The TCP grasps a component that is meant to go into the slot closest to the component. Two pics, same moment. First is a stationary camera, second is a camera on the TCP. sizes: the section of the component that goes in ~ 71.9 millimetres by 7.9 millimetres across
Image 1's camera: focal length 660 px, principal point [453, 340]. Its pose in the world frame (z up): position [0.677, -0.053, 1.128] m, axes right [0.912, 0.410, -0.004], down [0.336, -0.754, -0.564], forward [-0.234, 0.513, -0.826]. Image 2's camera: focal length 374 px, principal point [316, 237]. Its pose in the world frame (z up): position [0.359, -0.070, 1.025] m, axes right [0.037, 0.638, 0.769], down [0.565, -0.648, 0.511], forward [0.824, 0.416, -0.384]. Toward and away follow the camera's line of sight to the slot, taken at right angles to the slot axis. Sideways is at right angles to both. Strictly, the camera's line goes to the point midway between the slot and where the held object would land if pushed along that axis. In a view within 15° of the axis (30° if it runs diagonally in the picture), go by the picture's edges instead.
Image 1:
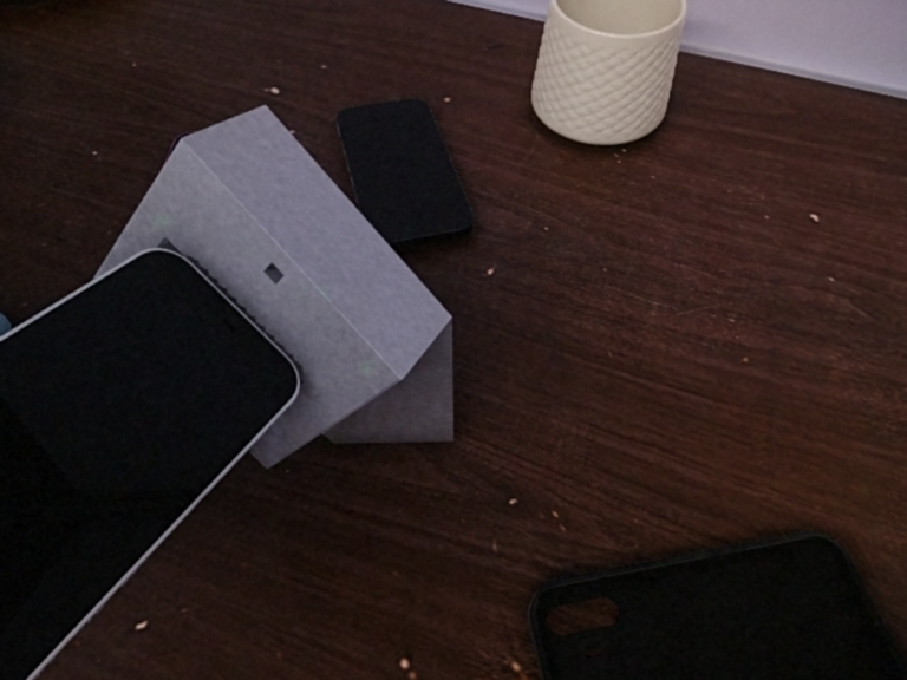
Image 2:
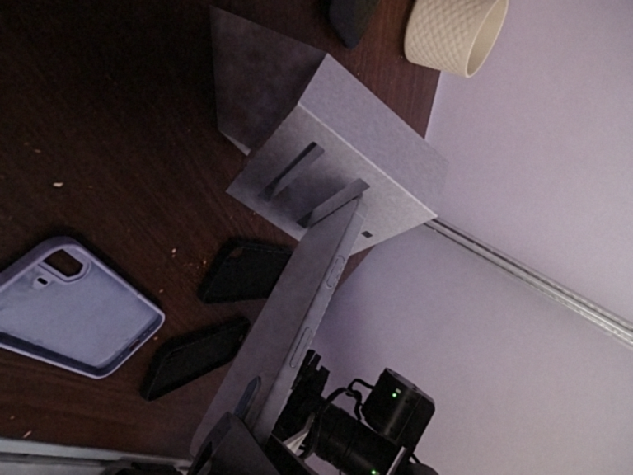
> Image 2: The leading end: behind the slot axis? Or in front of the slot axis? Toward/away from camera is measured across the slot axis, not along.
behind
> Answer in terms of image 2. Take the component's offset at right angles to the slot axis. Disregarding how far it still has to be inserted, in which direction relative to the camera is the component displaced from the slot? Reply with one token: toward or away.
away
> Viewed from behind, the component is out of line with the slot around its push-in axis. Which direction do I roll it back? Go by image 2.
Clockwise
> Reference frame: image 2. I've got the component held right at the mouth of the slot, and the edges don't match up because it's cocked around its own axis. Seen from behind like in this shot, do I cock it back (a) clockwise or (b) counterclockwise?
a
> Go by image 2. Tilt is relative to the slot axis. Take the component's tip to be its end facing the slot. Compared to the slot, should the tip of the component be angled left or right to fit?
Left.
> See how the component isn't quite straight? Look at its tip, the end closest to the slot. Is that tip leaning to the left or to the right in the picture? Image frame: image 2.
Right
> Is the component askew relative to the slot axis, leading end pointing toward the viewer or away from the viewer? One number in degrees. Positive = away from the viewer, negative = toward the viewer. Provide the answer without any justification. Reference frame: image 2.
0.1
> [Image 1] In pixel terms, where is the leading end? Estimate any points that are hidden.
[237, 314]
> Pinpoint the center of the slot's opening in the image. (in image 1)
[231, 317]
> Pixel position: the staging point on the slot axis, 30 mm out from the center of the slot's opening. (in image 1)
[174, 360]
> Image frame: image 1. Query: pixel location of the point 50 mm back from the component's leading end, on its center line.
[131, 400]
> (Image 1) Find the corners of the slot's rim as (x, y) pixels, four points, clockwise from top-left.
[164, 236], [305, 383], [293, 392], [156, 248]
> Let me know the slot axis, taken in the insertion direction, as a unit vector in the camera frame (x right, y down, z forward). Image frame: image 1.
[0.39, -0.51, 0.77]
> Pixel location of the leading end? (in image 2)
[335, 217]
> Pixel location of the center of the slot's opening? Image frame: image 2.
[328, 206]
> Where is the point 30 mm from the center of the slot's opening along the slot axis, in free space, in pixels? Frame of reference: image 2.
[312, 244]
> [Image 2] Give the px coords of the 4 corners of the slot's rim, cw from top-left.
[295, 222], [359, 177], [371, 186], [305, 229]
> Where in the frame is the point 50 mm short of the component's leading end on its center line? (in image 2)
[302, 282]
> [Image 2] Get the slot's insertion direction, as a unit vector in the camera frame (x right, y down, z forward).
[0.33, -0.78, 0.52]
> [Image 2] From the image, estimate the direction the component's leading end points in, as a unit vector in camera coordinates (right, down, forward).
[0.39, -0.76, 0.52]
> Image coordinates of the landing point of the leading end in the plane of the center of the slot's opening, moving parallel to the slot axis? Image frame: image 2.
[336, 213]
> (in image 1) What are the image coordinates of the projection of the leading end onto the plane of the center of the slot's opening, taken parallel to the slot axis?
[243, 310]
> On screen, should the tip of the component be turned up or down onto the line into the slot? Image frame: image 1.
down
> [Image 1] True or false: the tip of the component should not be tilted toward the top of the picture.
True
